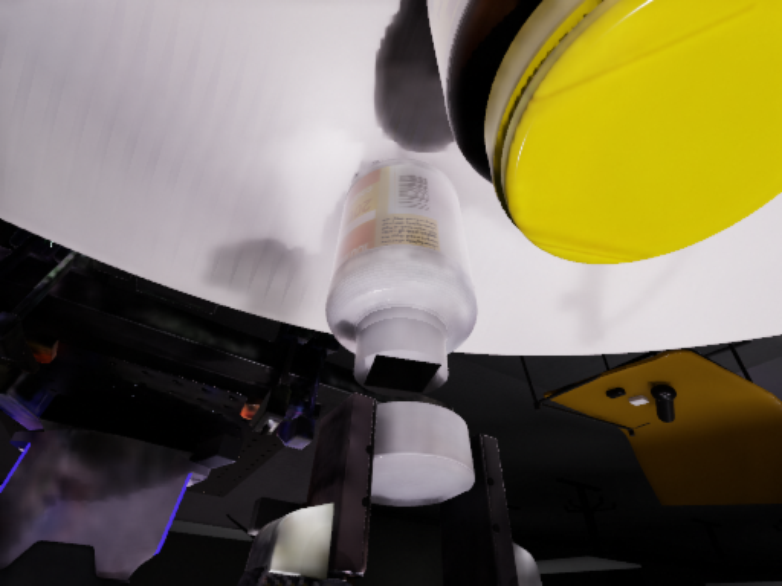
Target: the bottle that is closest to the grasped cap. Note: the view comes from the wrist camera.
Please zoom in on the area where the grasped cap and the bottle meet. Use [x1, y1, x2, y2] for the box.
[290, 270, 530, 510]
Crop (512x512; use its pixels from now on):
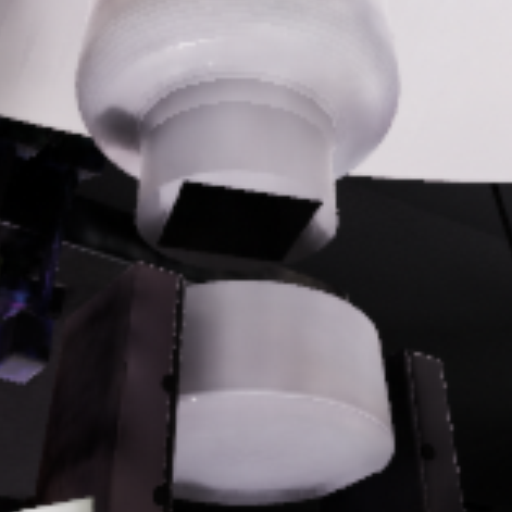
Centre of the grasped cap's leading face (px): (243,351)
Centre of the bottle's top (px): (236,225)
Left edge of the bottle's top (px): (134,224)
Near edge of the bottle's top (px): (235,170)
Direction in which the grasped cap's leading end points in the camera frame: [0.01, -0.68, 0.73]
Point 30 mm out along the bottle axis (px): (235,437)
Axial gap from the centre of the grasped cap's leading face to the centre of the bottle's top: 16.5 mm
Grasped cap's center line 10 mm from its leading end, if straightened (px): (243,424)
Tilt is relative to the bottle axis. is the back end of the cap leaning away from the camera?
no
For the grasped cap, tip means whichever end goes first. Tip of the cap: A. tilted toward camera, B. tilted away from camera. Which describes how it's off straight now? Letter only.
B
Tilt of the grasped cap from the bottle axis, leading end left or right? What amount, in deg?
Left, 1°
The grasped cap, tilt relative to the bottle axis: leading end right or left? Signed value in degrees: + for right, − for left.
-1
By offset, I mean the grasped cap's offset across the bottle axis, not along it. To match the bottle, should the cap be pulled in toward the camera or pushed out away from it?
Pulled in
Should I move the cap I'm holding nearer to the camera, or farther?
I should move it nearer.
